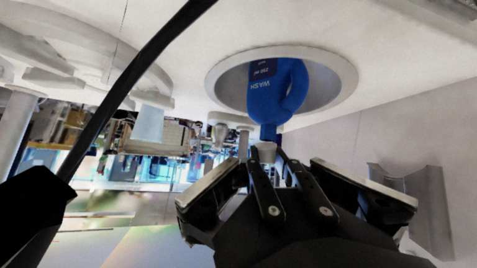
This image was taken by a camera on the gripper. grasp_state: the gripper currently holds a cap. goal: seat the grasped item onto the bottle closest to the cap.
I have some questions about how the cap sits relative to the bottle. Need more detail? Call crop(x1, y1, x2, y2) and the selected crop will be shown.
crop(210, 90, 310, 190)
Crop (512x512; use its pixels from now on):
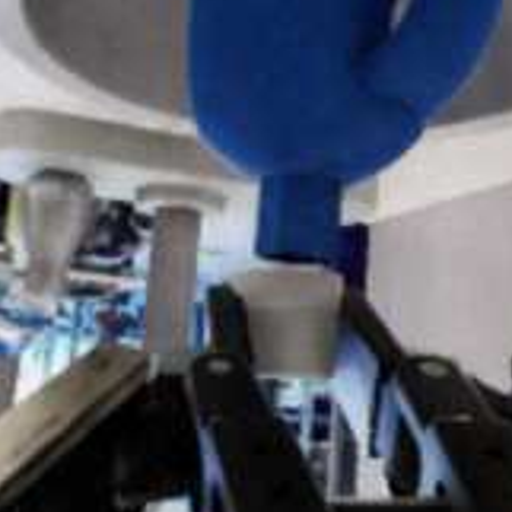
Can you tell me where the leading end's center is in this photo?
(285, 276)
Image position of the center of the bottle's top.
(295, 259)
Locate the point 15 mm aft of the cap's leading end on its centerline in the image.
(285, 342)
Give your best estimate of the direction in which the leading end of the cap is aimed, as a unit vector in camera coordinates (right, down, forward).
[0.03, -0.98, 0.19]
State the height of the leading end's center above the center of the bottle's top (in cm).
0.4 cm
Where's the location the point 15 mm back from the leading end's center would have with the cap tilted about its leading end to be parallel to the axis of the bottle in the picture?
(280, 341)
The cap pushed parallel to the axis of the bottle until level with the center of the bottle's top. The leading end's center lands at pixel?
(286, 257)
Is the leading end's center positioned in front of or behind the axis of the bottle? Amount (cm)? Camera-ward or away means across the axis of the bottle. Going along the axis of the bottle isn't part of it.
Hard to tell from this view: somewhere between 1.9 cm in front and 0.2 cm behind. I'd look again from closer, or from another side.
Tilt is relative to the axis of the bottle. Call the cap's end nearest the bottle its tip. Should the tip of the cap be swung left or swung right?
It should be swung right.
